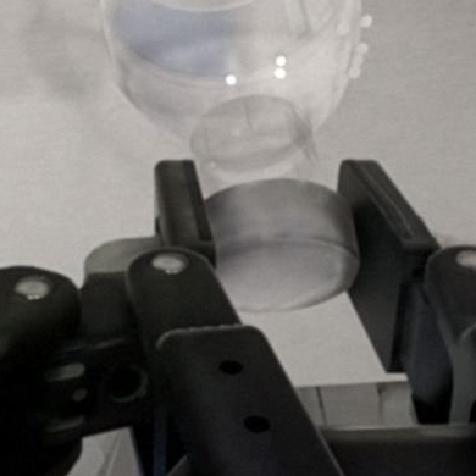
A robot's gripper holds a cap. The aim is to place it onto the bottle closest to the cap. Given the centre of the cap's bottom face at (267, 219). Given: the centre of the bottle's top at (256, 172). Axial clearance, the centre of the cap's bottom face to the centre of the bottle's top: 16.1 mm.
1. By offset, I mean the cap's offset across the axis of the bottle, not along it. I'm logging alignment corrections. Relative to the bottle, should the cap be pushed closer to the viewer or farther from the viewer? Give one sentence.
It should be pushed farther from the viewer.
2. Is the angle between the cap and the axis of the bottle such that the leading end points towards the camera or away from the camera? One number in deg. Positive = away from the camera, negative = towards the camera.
-11
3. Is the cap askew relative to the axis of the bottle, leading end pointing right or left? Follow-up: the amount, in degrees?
2 degrees right
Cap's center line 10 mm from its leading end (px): (273, 269)
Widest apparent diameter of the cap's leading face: 166 px
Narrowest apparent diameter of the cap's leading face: 81 px
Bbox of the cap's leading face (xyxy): [185, 175, 351, 258]
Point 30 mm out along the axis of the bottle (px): (278, 297)
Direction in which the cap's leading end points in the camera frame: [-0.02, -0.81, 0.58]
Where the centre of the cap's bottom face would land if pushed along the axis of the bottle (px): (256, 156)
